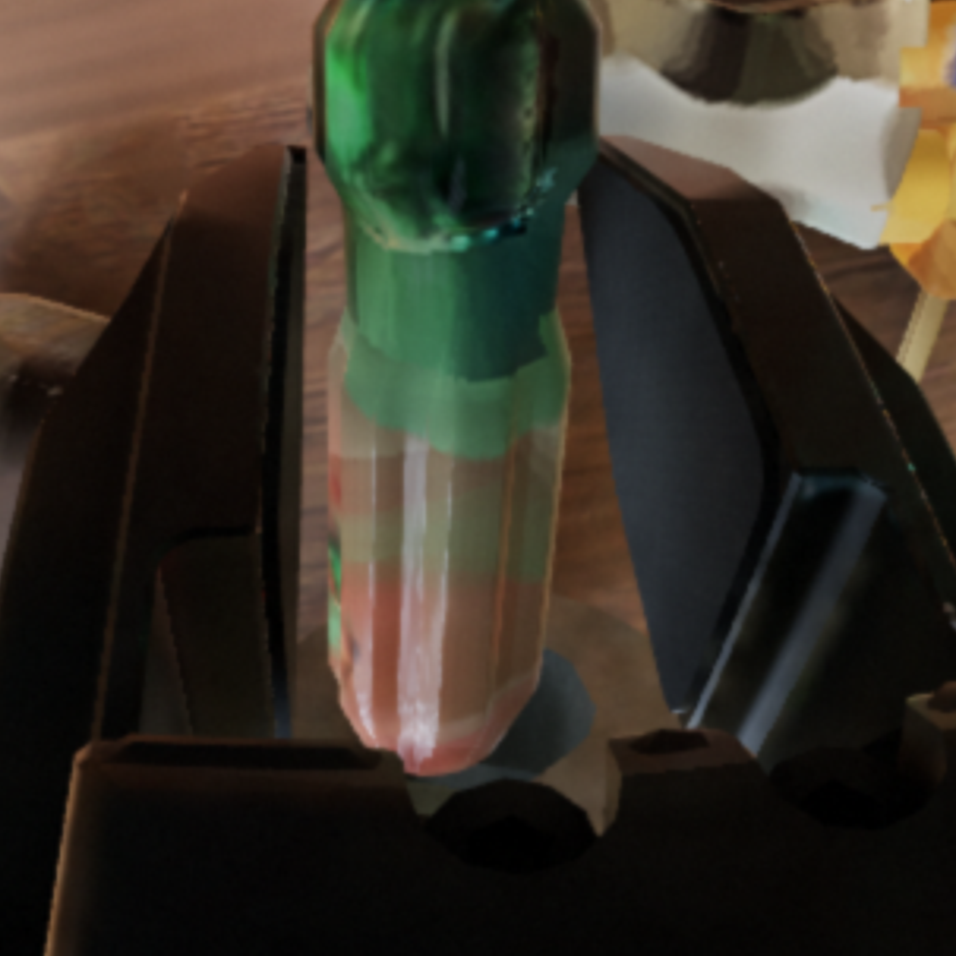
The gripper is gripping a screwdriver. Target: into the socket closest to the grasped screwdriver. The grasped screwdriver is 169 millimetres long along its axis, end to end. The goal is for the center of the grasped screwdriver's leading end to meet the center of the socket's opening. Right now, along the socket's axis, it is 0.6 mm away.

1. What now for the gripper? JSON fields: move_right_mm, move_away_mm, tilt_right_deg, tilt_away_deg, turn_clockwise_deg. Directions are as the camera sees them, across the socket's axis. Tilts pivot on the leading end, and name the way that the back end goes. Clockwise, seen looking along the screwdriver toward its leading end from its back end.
{"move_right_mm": 5.0, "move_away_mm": 4.9, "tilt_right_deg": -3, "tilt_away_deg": 0, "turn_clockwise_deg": 0}
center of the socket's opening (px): (474, 708)
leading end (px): (430, 732)
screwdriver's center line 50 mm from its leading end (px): (454, 331)
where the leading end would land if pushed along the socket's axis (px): (430, 736)
